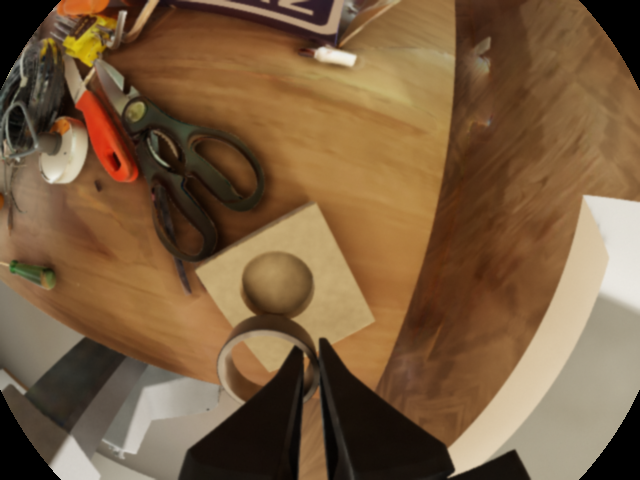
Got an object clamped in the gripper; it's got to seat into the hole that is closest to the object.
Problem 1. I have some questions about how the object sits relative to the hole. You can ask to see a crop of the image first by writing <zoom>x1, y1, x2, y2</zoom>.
<zoom>160, 220, 400, 460</zoom>
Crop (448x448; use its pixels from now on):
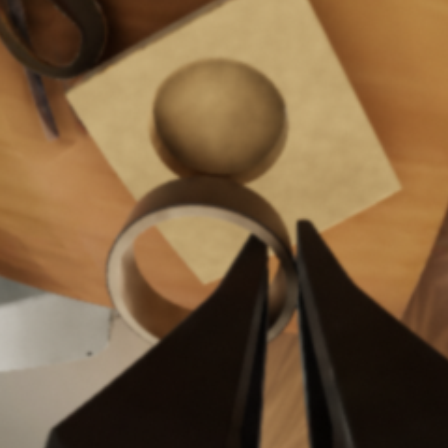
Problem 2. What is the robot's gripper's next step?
Swing the object's rear end 8.5° further from the camera, pivoting on its leading end. Shift the object 0.8 mm to the right and 21.1 mm nearer to the camera. Then push it straight in.
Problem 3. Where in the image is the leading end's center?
(206, 253)
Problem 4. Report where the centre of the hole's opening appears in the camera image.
(217, 127)
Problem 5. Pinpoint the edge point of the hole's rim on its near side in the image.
(224, 58)
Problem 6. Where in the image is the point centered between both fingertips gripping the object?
(282, 242)
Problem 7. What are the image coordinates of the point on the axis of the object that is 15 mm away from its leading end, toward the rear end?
(202, 284)
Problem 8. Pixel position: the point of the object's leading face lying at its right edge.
(291, 259)
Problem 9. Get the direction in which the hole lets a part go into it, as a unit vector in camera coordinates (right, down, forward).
[-0.14, -0.19, 0.97]
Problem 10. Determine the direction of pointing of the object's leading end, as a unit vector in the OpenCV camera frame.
[-0.13, -0.04, 0.99]
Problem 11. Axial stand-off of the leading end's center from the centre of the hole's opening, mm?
38.0 mm
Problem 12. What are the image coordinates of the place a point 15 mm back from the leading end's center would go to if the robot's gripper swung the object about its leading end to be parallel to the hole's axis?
(204, 291)
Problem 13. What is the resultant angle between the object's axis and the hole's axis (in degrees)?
8.7°
